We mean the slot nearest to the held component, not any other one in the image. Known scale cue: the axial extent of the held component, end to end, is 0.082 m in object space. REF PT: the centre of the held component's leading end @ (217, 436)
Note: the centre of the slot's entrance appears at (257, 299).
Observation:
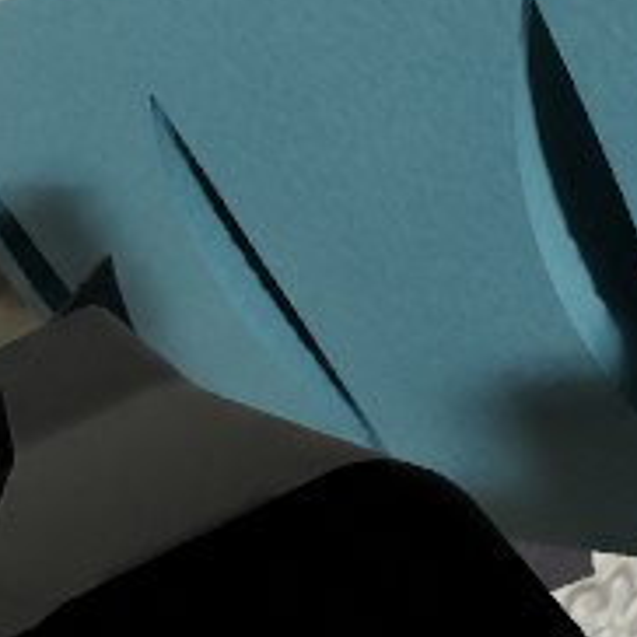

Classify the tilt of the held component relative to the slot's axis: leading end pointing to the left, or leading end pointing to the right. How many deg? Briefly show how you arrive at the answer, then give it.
Leading end at (217, 436)
10 mm back along its center line: (171, 507)
If it were straight, that would be at (162, 505)
The difference has a component of 7.9 px to the right
At about 9.72 px/mm, that's 7.9 / 9.72 = 0.8 mm
Its back end leans asin(0.8 / 10) = 5° that way, so its leading end points to the left
Final answer: Left, 5°
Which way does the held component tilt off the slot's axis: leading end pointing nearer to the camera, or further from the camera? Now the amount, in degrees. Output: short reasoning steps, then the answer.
If it were straight, the held component would be seen about 68° from end-on
It's seen about 60° from end-on
Its back end leans 68 - 60 = 8° nearer to the camera, so its leading end points further from the camera
Final answer: Further, 8°
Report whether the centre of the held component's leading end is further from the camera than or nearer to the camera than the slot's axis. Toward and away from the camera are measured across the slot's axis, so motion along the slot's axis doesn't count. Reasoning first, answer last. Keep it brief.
Leading end at (217, 436), slot at (257, 299)
Gap along the axis ≈ 13.2 mm
Pushed straight in, it lands at (283, 351)
Its miss has a component of 24.7 px further from the camera
Scale that way ≈ 4.41 px/mm
Offset = 24.7 / 4.41 = 5.6 mm
Final answer: Further
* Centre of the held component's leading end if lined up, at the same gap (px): (186, 385)
